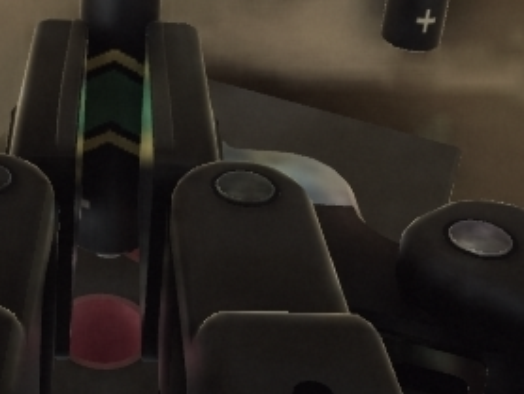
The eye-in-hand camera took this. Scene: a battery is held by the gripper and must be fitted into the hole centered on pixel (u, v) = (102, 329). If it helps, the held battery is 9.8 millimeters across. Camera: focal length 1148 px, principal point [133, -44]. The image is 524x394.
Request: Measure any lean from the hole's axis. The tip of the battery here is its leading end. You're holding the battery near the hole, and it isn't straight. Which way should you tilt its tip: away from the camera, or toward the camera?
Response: away
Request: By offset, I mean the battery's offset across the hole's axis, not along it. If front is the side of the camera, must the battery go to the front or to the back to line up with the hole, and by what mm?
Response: To the front, 7.2 mm.
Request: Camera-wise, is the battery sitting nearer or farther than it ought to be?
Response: farther
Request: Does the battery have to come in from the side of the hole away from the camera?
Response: Yes
